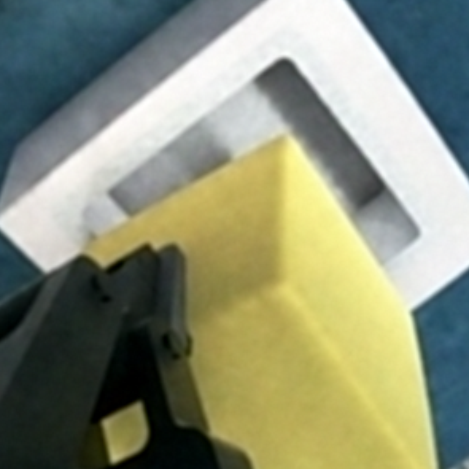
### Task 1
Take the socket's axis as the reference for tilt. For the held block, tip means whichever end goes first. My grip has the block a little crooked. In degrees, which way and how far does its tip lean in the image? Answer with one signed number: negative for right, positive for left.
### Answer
-13°

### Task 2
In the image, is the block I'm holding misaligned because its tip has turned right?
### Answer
Yes

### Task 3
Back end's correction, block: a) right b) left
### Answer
a

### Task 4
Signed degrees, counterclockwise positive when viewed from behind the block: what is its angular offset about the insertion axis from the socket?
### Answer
-4

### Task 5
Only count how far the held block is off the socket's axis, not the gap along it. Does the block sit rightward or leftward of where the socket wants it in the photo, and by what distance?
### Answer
Leftward, 8 mm

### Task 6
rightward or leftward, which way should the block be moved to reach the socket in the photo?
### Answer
rightward

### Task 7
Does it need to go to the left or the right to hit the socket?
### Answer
right

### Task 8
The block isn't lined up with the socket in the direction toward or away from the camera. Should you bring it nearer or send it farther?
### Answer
Nearer

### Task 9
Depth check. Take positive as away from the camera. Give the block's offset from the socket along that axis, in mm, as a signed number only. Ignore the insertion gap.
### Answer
+11

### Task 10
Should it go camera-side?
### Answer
Yes.
